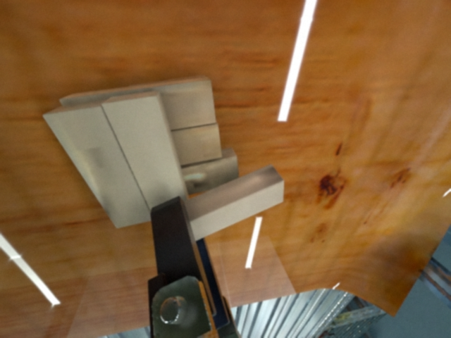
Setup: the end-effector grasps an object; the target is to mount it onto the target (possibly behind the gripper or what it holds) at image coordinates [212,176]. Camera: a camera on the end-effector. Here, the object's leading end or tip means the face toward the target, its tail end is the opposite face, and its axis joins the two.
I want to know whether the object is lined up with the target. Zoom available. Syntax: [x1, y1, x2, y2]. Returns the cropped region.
[110, 80, 320, 290]
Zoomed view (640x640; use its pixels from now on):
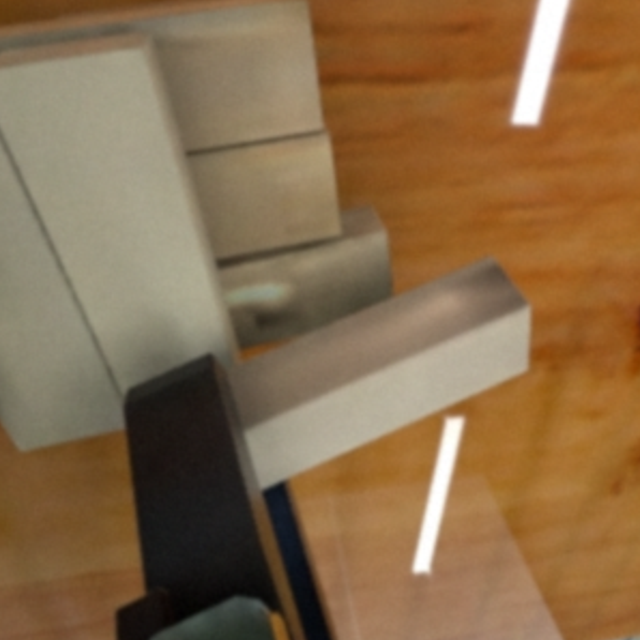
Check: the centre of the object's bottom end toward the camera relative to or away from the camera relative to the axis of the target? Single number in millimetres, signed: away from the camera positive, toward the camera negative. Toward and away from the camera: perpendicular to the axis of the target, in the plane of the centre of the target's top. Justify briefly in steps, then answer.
Leading end at (333, 359), target at (312, 293)
Gap along the axis ≈ 19.3 mm
Pushed straight on, it lands at (318, 306)
Its miss has a component of 13.8 px away from the camera
Scale that way ≈ 3.4 px/mm
Offset = 13.8 / 3.4 = 4.1 mm
Answer: 4.1
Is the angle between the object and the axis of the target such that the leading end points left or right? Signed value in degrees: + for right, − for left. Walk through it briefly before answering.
Leading end at (333, 359)
10 mm back along its center line: (348, 398)
If it were straight, that would be at (342, 392)
The difference has a component of 5.0 px right
At about 5.08 px/mm, that's 5.0 / 5.08 = 1.0 mm
Its tail end leans asin(1.0 / 10) = 6° that way, so its leading end points left
Answer: -6
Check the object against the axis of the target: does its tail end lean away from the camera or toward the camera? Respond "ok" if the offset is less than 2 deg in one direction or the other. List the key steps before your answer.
Leading end at (333, 359)
10 mm back along its center line: (348, 398)
If it were straight, that would be at (342, 392)
The difference has a component of 8.2 px away from the camera
At about 3.58 px/mm, that's 8.2 / 3.58 = 2.3 mm
Its tail end leans asin(2.3 / 10) = 13° that way, so its leading end points toward the camera
Answer: away
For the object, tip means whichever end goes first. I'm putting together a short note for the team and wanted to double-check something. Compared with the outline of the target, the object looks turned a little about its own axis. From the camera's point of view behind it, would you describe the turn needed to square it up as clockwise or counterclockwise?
Clockwise
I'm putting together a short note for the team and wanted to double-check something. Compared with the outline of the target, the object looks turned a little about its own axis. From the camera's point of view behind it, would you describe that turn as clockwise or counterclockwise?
Counterclockwise
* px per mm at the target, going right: 4.3
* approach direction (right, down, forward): [-0.21, -0.53, 0.82]
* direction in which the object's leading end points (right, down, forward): [-0.34, -0.67, 0.66]
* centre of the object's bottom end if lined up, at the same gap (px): (326, 346)
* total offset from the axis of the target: 4.1 mm
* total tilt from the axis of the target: 14 deg
